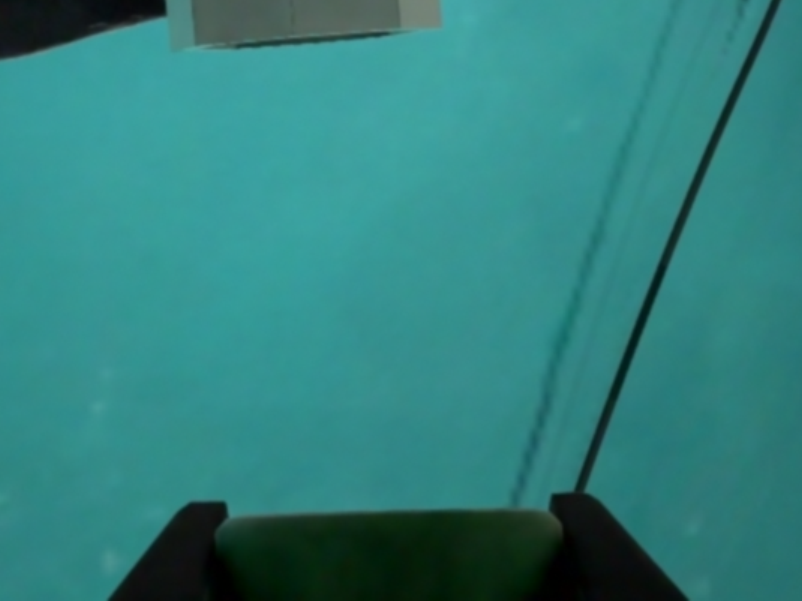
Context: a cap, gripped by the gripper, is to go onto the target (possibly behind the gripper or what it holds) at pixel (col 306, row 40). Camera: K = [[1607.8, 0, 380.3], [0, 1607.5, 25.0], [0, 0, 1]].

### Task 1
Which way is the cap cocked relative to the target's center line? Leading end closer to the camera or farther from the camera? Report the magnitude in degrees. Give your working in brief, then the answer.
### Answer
If it were straight, the cap would be seen about 104° from end-on
It's seen about 89° from end-on
Its back end leans 104 - 89 = 15° closer to the camera, so its leading end points farther from the camera
=> 15 degrees farther
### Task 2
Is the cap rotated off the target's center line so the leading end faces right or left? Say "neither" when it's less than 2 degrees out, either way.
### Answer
right
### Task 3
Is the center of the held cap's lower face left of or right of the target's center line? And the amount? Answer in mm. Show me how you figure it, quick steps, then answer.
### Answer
Leading end at [387, 511], target at [306, 40]
Gap along the axis ≈ 31.2 mm
Pushed straight on, it lands at [348, 36]
Its miss has a component of 42.0 px right
Scale that way ≈ 15.11 px/mm
Offset = 42.0 / 15.11 = 2.8 mm
=> 2.8 mm right
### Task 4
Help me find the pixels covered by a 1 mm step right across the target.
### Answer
15.1
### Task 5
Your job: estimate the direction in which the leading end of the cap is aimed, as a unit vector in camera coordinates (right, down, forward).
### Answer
[-0.02, -0.95, 0.30]
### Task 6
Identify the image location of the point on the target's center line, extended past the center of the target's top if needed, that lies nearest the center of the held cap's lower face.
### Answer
[345, 515]
